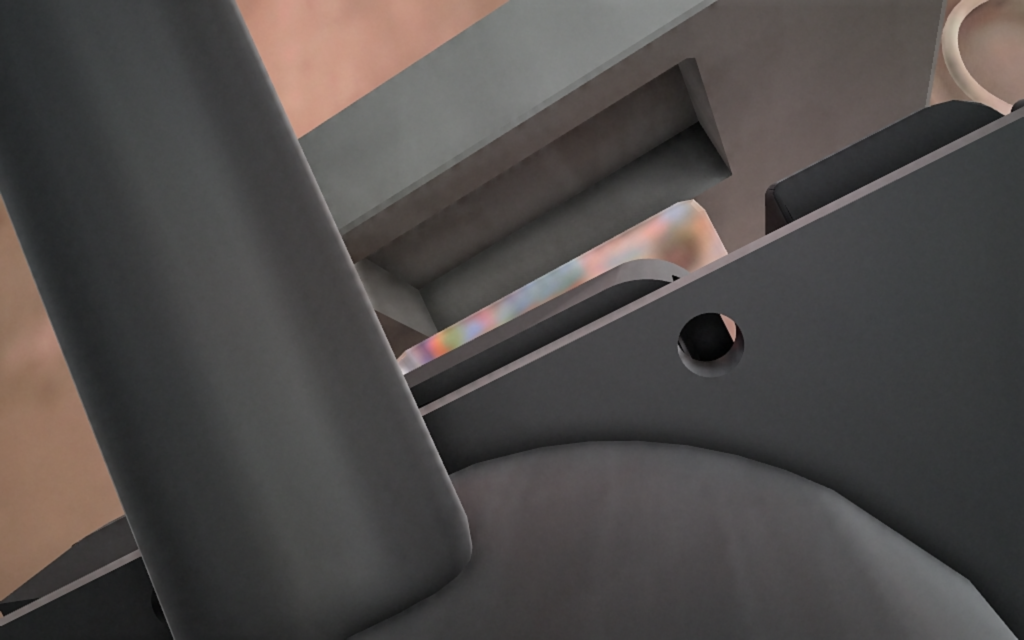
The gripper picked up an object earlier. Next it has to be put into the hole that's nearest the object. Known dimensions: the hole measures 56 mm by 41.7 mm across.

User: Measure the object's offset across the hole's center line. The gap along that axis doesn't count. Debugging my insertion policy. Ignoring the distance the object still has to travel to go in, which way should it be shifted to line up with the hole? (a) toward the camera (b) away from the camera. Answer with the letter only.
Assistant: a

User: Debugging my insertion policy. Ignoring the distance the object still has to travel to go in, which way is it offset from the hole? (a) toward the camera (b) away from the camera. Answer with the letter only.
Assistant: b

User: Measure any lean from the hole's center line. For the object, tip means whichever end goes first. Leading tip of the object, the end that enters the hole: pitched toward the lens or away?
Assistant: Toward the lens

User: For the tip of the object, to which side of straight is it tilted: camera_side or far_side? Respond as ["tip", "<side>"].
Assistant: ["tip", "camera_side"]

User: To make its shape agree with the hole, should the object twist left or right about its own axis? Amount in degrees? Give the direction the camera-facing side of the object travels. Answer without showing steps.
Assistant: 1 degree left

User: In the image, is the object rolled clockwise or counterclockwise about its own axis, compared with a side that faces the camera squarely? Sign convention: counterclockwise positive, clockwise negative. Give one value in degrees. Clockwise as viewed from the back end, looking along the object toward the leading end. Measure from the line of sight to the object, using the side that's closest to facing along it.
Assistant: 7
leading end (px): (564, 299)
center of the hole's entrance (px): (547, 223)
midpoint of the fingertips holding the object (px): (642, 454)
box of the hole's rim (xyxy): [322, 53, 732, 344]
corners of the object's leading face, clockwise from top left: (389, 357), (690, 190), (712, 250), (470, 380)
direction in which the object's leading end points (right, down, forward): [-0.42, -0.87, 0.26]
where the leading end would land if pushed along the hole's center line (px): (558, 288)
